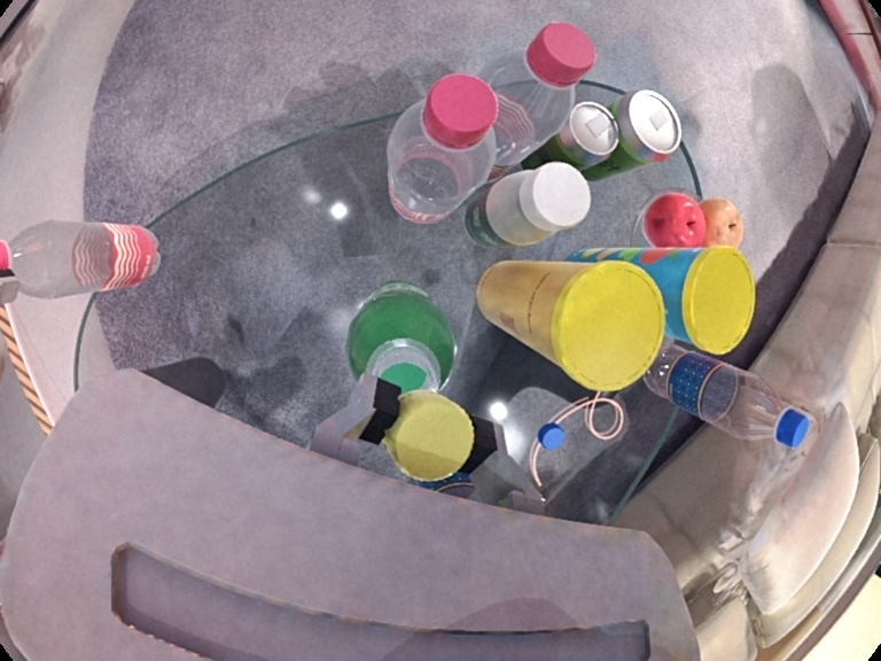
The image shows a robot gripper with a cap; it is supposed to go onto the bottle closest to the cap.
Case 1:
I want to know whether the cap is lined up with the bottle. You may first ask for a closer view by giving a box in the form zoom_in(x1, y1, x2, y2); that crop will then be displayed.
zoom_in(310, 330, 520, 540)
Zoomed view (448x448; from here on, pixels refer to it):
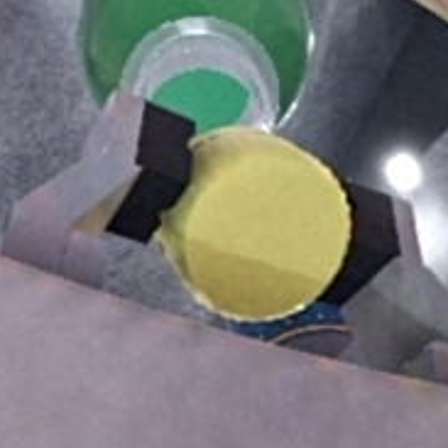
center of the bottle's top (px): (201,126)
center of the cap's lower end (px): (236,209)
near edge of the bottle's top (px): (193,58)
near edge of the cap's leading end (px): (222,127)
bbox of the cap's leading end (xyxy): [152, 126, 315, 289]
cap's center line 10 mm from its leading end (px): (251,224)
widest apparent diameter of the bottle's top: 139 px
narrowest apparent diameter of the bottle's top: 129 px
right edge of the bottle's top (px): (271,116)
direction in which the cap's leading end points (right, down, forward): [-0.31, 0.00, 0.95]
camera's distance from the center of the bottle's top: 14.6 cm
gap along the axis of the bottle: 6.2 mm
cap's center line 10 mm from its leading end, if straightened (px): (240,234)
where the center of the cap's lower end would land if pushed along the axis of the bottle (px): (233,195)
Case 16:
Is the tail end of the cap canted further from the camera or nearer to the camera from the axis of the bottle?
nearer
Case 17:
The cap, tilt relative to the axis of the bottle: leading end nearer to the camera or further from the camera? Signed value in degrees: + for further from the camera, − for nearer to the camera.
9.1
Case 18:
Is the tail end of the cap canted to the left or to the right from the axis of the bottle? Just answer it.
right
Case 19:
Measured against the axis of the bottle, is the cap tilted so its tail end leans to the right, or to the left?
right
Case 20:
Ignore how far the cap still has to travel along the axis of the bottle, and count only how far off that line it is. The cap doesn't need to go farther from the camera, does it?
No, it doesn't.
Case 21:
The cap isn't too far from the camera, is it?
Yes, it is.
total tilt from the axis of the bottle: 15.1°
